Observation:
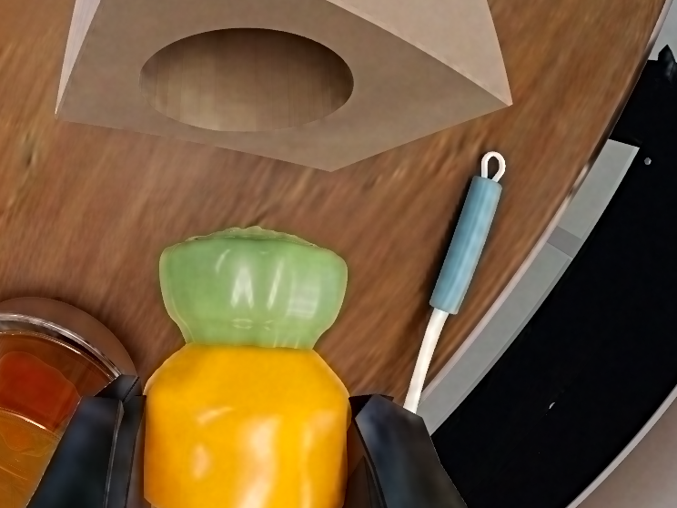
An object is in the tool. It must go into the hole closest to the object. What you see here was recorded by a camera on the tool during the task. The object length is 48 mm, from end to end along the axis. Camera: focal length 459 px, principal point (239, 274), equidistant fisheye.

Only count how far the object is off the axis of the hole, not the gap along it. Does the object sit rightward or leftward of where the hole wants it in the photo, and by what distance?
Rightward, 2 mm
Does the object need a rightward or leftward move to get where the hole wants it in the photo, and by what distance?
Leftward, 2 mm
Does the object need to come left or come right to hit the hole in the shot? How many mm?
Left, 2 mm
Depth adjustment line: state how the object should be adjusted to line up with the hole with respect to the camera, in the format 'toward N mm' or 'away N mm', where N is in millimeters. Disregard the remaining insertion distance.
toward 7 mm
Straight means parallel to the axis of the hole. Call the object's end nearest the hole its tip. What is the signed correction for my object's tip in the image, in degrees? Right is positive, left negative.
-4°
